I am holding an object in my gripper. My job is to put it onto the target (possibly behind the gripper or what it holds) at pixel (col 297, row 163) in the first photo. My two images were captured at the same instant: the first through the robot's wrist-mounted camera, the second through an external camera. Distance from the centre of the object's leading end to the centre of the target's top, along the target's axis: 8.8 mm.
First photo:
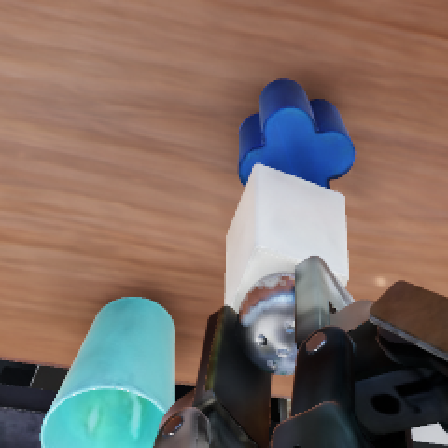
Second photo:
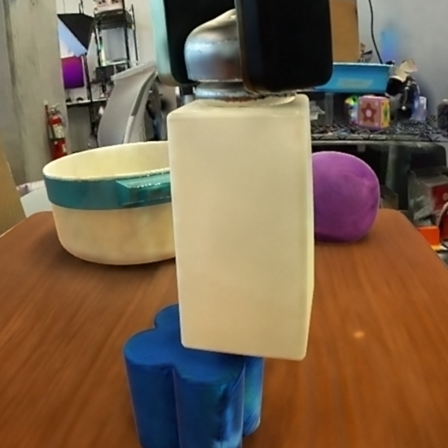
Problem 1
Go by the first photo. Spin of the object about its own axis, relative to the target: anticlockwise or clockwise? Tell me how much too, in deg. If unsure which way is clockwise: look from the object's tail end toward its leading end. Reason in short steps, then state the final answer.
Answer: Across its leading end, its midline runs from (240, 199) to (329, 230)
Matched to the target, that would run from (244, 192) to (325, 238)
So it's rolled about 11° anticlockwise
Answer: anticlockwise, 11 deg
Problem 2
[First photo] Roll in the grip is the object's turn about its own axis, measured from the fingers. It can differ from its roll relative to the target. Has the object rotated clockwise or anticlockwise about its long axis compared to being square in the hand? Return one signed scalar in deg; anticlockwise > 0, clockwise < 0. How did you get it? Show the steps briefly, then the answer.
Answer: Across its leading end, its midline runs from (240, 199) to (329, 230)
Square in the fingers, that would run from (257, 178) to (311, 250)
So it's rolled about 34° anticlockwise
Answer: 34
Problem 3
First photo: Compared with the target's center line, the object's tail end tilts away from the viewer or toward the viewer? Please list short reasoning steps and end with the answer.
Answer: If it were straight, the object would be seen about 27° from end-on
It's seen about 25° from end-on
Its tail end leans 27 - 25 = 2° toward the viewer, so its leading end points away from the viewer
Answer: toward
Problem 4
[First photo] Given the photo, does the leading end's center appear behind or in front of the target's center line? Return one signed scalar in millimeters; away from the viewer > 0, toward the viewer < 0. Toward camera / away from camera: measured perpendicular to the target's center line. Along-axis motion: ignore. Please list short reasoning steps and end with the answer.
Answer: The first photo: leading end at (285, 215), target at (297, 163)
The second photo: leading end at (253, 316), target at (195, 337)
Let g be the gap along the axis, d the offset away from the first photo's camera, and s the offset to the right in the first photo
s ≈ -7.5 mm
In the first photo it looks 17.4 mm out along the axis: 0.39 g + 0.92 d + 0.04 s = 17.4
In the second photo it looks 4.7 mm out along the axis: 0.82 g + 0.11 d + 0.56 s = 4.7
Solving: g = 8.8 mm, d = 15.5 mm
Answer: 15.5
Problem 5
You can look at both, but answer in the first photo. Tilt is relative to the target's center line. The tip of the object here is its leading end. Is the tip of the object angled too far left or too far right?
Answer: Too far right
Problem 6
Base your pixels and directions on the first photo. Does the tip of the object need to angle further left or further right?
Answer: Further left
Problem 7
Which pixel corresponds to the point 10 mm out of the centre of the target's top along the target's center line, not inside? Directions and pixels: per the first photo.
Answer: (299, 174)
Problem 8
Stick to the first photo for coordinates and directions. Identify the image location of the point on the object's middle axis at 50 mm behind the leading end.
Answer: (284, 288)
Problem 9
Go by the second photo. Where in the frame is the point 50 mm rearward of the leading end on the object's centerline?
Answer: (248, 137)
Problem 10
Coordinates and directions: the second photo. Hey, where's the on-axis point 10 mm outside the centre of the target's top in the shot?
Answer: (193, 308)
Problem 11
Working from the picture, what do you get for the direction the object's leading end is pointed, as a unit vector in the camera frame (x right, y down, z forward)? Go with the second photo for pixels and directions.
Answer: [0.11, 0.90, 0.43]
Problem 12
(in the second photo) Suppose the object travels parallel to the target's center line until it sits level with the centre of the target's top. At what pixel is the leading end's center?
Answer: (253, 341)
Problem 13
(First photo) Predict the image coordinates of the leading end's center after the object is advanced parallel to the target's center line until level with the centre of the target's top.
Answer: (283, 204)
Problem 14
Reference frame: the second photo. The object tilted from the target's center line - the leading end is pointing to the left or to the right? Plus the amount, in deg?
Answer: right, 1 deg
